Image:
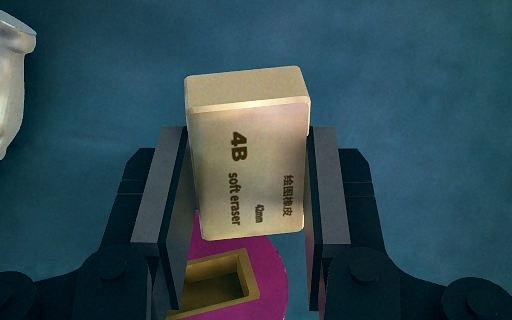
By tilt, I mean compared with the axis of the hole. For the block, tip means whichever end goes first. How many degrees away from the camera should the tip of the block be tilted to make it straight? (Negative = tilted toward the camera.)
10°
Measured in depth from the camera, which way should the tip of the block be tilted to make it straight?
Away from the camera
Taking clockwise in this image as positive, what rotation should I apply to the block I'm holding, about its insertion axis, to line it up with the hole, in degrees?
-9°
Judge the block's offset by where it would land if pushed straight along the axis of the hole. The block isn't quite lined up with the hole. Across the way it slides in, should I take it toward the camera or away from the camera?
toward
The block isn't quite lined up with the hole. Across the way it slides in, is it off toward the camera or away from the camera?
away
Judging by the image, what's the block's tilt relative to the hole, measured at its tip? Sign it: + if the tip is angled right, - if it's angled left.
4°
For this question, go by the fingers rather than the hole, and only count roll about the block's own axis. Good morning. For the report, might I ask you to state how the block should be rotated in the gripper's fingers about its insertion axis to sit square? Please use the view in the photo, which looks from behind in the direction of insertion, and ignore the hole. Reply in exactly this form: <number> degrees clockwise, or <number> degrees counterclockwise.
9 degrees clockwise
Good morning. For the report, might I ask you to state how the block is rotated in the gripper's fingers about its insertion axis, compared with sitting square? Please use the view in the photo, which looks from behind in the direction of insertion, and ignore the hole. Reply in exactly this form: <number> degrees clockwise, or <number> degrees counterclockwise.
9 degrees counterclockwise
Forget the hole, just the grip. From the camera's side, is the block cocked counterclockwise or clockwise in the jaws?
counterclockwise
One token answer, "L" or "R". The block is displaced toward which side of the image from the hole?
R
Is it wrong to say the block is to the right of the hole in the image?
No
